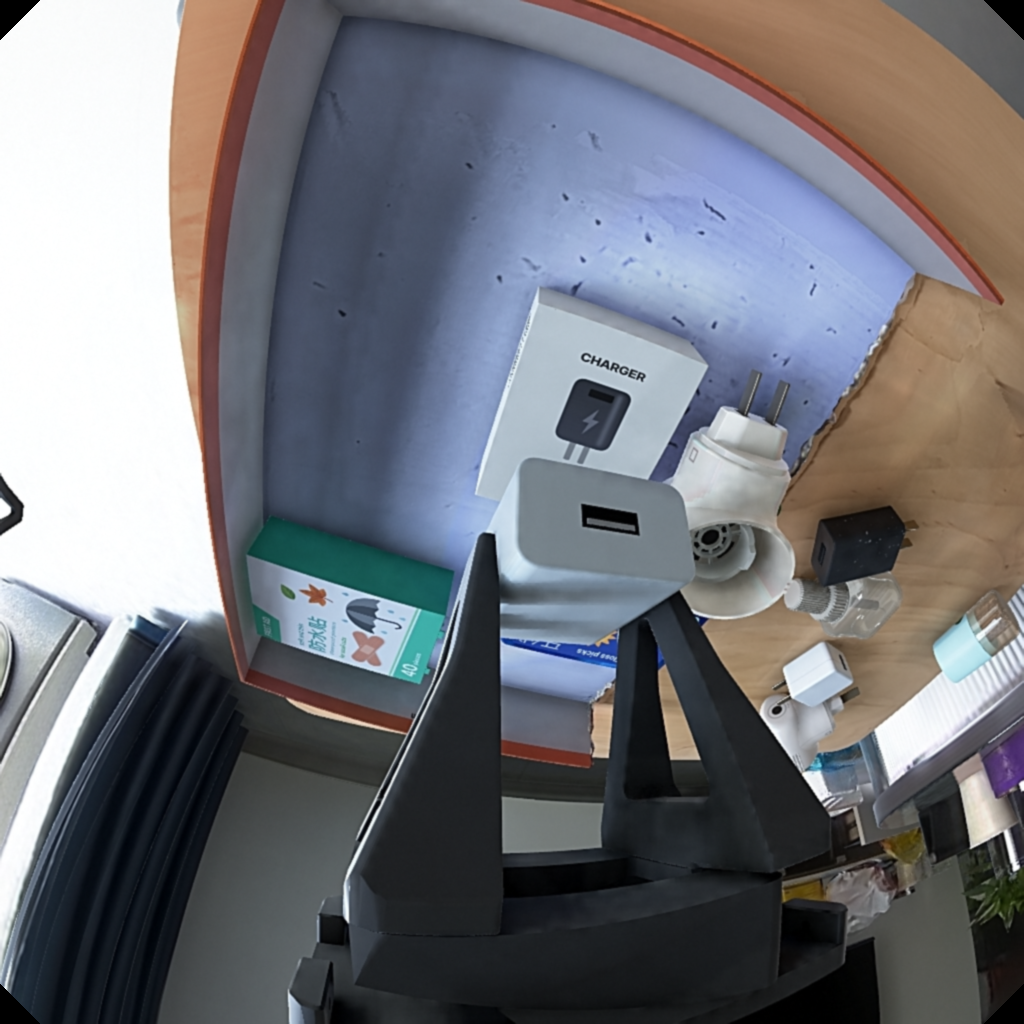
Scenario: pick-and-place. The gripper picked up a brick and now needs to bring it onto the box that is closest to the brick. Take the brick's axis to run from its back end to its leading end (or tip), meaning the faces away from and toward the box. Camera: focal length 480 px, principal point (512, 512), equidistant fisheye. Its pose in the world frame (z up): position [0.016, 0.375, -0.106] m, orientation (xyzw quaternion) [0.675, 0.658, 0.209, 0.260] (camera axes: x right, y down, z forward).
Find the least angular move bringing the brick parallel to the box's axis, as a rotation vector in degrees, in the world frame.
[1, -21, 0]
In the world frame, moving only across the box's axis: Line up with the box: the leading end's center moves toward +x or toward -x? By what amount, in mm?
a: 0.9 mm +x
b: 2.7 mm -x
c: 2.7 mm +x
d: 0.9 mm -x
d
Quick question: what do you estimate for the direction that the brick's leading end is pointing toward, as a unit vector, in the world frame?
[-0.35, -0.01, -0.94]
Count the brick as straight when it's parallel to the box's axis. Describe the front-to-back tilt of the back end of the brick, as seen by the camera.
Leaning away from the camera
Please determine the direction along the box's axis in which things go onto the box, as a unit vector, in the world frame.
[0.00, 0.00, -1.00]
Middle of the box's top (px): (585, 433)
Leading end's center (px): (566, 522)
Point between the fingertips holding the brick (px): (566, 554)
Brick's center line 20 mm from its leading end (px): (568, 597)
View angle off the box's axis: 30°
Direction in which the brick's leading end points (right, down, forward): [0.02, -0.86, 0.51]
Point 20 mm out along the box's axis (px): (589, 467)
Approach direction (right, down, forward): [0.06, -0.63, 0.78]
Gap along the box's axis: 43.7 mm
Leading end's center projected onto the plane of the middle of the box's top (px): (562, 435)
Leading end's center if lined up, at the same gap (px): (596, 519)
